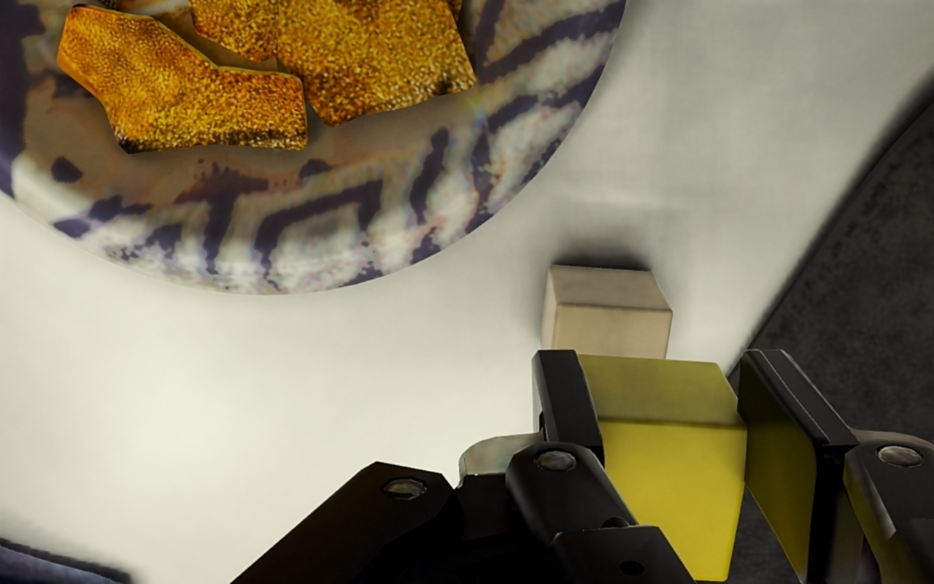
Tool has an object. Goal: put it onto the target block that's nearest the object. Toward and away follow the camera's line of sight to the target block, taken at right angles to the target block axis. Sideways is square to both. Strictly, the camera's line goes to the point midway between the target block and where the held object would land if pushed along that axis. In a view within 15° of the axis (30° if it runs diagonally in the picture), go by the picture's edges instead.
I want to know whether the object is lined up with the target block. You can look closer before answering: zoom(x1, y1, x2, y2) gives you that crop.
zoom(440, 244, 780, 584)
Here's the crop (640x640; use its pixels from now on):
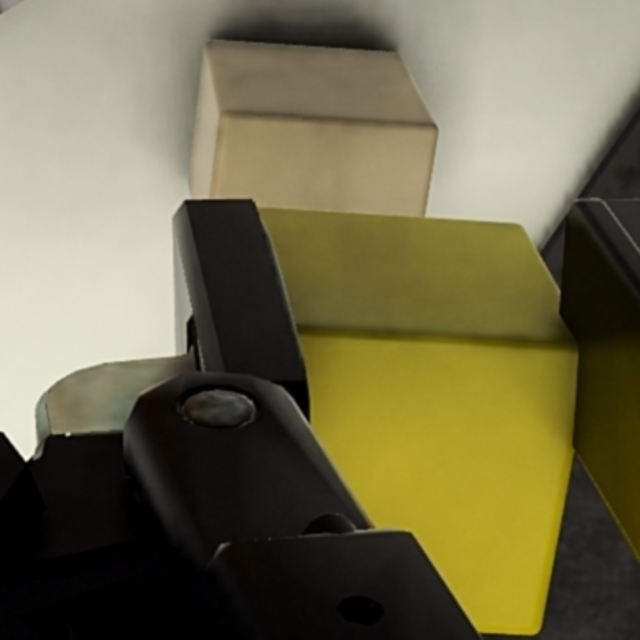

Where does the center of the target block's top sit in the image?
(319, 202)

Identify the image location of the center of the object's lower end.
(357, 344)

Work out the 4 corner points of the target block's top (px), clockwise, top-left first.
(219, 111), (442, 126), (416, 290), (199, 277)

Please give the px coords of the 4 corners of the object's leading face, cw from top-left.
(226, 201), (524, 220), (481, 480), (196, 464)

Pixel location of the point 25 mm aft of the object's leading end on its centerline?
(405, 467)

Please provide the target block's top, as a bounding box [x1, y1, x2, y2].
[199, 111, 442, 290]

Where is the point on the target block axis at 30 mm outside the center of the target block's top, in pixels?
(363, 310)

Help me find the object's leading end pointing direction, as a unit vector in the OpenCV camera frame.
[-0.02, -0.31, 0.95]

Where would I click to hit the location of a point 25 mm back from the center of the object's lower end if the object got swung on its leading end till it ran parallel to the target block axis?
(407, 473)

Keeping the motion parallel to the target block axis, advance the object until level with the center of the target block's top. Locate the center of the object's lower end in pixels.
(295, 184)

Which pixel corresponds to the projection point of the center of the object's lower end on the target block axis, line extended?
(386, 365)

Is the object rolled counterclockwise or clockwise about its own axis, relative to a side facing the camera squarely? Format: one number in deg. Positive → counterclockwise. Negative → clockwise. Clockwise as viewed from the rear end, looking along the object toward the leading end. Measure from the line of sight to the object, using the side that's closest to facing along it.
-27

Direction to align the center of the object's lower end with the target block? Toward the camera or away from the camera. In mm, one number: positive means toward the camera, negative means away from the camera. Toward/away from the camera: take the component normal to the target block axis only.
-3.4

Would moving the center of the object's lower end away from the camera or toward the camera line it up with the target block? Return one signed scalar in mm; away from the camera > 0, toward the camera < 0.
3.4

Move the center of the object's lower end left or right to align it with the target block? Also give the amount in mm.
Right, 1.9 mm

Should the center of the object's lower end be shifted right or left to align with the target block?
Right

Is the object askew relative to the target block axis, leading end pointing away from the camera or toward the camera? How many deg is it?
Away, 1 degree

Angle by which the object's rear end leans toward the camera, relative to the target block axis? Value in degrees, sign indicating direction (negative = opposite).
1
